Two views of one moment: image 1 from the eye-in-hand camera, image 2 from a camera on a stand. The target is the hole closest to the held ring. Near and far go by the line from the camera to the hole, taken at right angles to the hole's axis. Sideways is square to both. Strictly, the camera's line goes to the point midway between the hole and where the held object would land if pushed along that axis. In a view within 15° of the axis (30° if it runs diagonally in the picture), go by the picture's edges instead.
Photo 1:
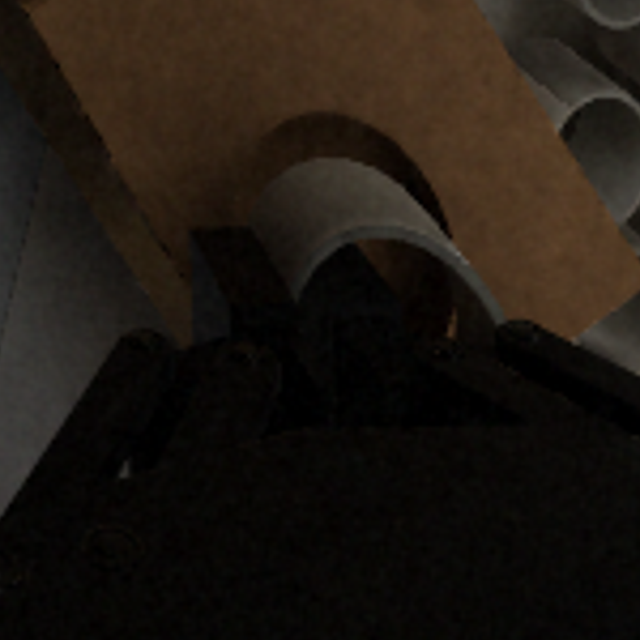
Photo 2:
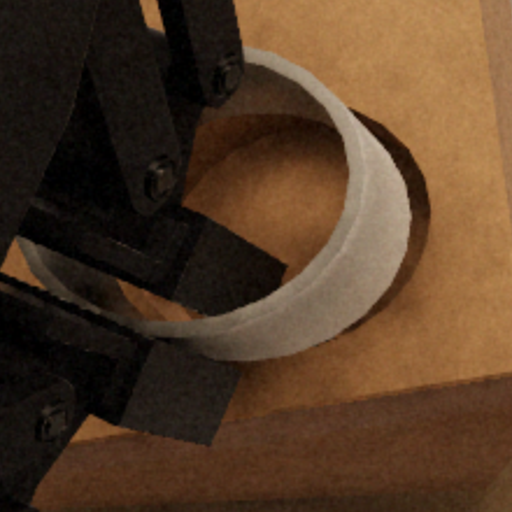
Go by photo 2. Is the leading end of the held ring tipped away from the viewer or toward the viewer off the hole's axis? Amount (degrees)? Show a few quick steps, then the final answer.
Leading end at (249, 229)
10 mm back along its center line: (213, 207)
If it were straight, that would be at (211, 207)
The difference has a component of 2.3 px toward the viewer
At about 9.32 px/mm, that's 2.3 / 9.32 = 0.2 mm
Its back end leans asin(0.2 / 10) = 1° that way, so its leading end points away from the viewer
Answer: 1° away
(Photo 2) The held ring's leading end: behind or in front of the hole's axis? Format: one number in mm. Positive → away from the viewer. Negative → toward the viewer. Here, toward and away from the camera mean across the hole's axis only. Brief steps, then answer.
Photo 2: leading end at (249, 229), hole at (274, 224)
Photo 1: leading end at (351, 295), hole at (344, 248)
Let g be the gap along the axis, d the offset away from photo 2's camera, and s the offset downward in photo 2
s ≈ 1.8 mm
In photo 2 it looks 1.9 mm out along the axis: 0.41 g + 0.91 d - 0.01 s = 1.9
In photo 1 it looks 4.3 mm out along the axis: 0.47 g - 0.65 d - 0.59 s = 4.3
Solving: g = 8.8 mm, d = -1.9 mm
Answer: -1.9
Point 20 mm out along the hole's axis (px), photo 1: (398, 328)
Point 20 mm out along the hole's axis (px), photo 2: (201, 179)
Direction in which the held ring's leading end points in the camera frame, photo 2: [0.24, 0.16, 0.96]
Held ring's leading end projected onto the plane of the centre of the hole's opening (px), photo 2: (279, 246)
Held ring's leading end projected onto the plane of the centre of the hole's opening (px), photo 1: (330, 262)
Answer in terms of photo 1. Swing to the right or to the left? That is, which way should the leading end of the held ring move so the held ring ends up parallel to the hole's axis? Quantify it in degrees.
1° right
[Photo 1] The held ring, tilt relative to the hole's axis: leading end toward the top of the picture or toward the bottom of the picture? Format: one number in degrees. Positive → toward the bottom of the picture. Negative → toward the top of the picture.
-2
